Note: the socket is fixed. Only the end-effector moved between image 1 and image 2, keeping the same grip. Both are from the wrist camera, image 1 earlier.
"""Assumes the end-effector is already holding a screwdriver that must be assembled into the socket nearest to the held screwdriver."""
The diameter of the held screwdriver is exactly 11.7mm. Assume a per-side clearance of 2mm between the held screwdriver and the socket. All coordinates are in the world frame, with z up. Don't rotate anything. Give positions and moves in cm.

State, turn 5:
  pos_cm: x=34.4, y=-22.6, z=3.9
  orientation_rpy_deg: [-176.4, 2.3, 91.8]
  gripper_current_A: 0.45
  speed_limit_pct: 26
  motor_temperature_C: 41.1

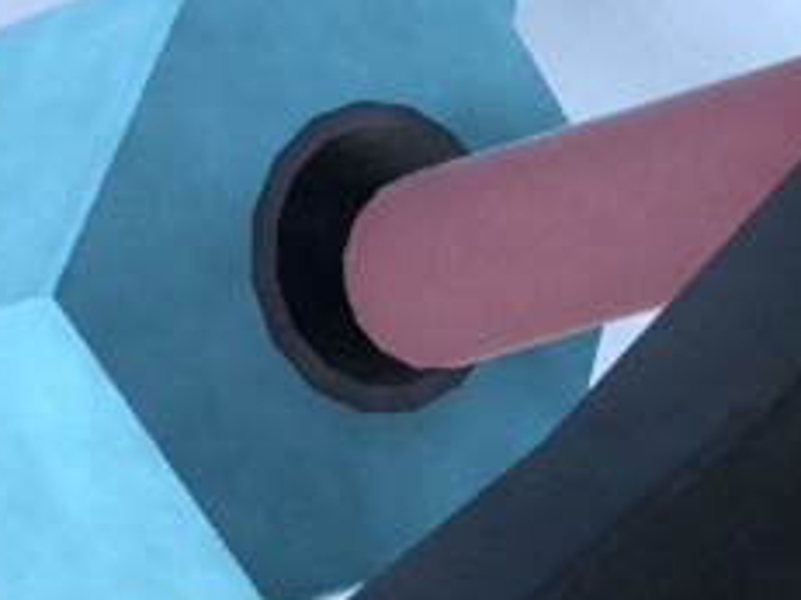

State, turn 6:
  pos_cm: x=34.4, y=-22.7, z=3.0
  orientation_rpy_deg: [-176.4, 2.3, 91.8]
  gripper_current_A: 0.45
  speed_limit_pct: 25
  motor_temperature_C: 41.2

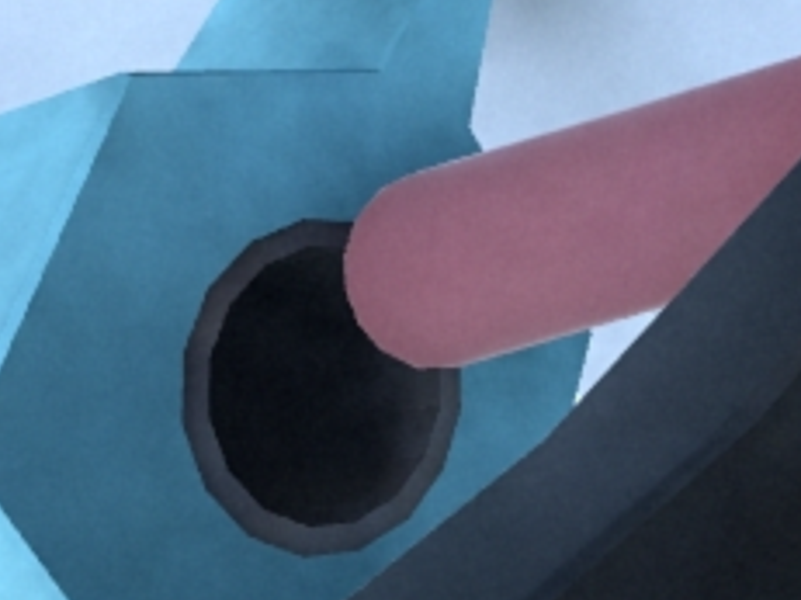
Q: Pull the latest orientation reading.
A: [-176.4, 2.3, 91.8]

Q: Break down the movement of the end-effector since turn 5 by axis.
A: x=0.0, y=-0.1, z=-0.9

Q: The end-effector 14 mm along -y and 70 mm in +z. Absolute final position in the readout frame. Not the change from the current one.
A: x=34.4, y=-24.1, z=10.0
